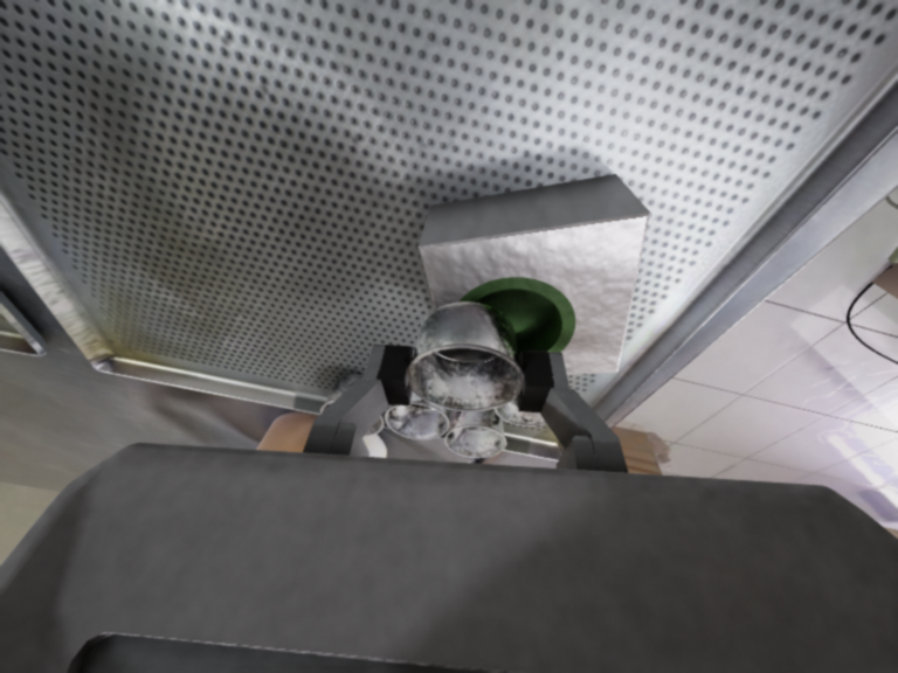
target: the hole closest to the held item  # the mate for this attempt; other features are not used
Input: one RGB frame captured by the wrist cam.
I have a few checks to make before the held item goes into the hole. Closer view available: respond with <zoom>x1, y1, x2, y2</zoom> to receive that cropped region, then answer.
<zoom>300, 230, 590, 520</zoom>
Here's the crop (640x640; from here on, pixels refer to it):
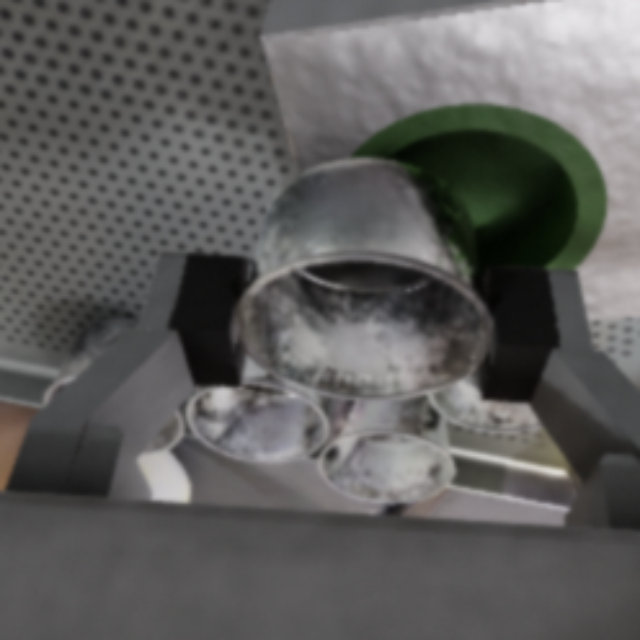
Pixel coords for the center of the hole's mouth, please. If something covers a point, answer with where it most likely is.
(464, 220)
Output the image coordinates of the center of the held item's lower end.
(367, 230)
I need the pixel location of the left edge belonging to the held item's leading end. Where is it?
(265, 231)
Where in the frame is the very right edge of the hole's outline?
(577, 219)
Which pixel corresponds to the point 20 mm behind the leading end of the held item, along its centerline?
(363, 318)
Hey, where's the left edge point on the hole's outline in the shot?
(355, 221)
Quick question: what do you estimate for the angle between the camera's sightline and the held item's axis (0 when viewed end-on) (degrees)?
48 degrees
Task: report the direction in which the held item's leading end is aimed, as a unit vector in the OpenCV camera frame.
[0.07, -0.75, 0.66]
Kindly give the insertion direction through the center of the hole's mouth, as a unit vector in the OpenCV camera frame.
[0.08, -0.68, 0.73]
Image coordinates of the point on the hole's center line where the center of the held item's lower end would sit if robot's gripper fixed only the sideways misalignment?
(465, 236)
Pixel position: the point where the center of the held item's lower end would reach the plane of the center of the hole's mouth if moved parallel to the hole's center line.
(368, 214)
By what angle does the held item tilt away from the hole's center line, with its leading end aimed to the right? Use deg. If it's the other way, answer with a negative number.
0
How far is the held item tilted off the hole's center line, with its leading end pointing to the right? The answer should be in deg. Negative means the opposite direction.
0
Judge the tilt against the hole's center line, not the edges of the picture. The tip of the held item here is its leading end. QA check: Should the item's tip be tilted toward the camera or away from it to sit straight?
The tip should be tilted 6° away from the camera.
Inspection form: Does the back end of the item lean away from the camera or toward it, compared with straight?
The back end leans 6° away from the camera.
